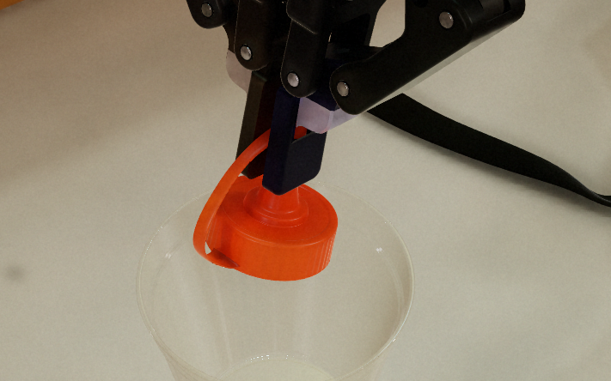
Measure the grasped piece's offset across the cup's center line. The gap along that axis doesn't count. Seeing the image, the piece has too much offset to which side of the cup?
The left
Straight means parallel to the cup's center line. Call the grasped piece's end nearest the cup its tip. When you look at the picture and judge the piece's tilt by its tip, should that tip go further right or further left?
The tip should go further right.
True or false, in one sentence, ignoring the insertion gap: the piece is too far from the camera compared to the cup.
False, it is not too far from the camera.
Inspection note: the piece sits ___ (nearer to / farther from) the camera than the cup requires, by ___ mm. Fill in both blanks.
Nearer to, 5 mm
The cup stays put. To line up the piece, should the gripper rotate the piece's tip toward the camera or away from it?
Rotate the tip 16° away from the camera.
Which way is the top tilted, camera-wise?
Away from the camera.
